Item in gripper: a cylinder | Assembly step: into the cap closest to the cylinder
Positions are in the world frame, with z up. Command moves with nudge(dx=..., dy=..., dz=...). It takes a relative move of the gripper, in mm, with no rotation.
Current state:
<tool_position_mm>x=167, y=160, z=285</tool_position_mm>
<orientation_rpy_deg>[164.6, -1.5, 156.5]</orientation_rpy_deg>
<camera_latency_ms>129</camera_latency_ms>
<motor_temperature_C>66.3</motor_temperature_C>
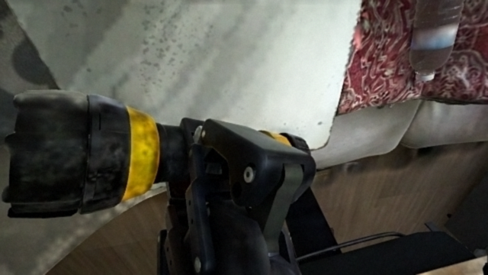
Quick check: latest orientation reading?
[164.6, -1.5, 156.5]
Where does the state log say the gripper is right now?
x=167, y=160, z=285
